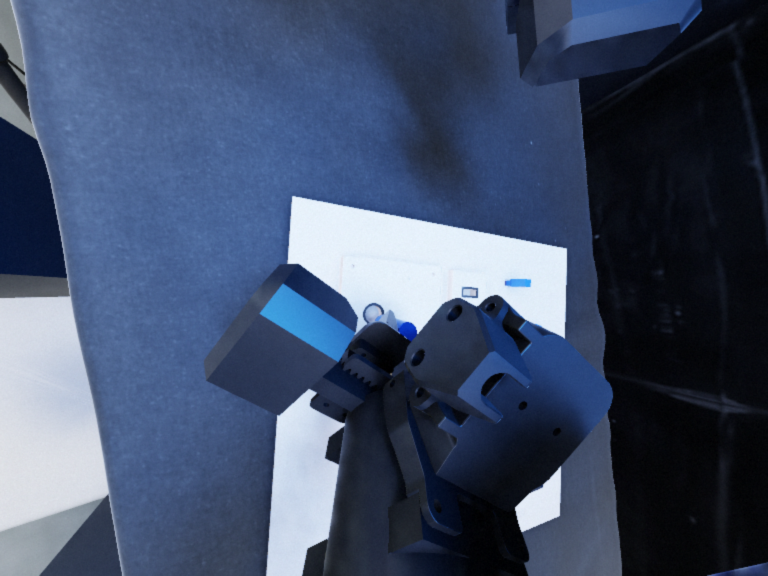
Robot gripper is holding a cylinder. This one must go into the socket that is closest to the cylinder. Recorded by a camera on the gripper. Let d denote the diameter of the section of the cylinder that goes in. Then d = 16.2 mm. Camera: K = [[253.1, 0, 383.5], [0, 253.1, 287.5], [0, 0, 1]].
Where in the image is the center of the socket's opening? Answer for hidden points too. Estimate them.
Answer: (373, 314)

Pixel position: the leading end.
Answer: (382, 323)

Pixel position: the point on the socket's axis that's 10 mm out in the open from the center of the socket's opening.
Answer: (377, 315)

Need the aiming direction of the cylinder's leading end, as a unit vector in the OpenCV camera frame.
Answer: [-0.37, 0.00, 0.93]

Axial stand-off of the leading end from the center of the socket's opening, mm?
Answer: Can't tell exactly from this far: about 3 to 29 mm. A closer look would settle it.

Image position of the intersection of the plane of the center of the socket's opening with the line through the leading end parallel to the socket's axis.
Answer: (374, 321)

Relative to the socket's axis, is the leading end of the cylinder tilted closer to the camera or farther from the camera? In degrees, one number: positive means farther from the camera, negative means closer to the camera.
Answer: 0

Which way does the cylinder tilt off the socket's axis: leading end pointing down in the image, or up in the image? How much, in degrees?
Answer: 1 degree up

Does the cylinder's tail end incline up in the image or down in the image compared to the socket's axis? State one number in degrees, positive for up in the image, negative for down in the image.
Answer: -1

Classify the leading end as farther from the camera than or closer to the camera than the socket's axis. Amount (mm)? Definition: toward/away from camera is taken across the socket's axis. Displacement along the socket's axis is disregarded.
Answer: 3.0 mm farther

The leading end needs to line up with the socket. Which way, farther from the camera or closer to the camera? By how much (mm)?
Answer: 3.0 mm closer
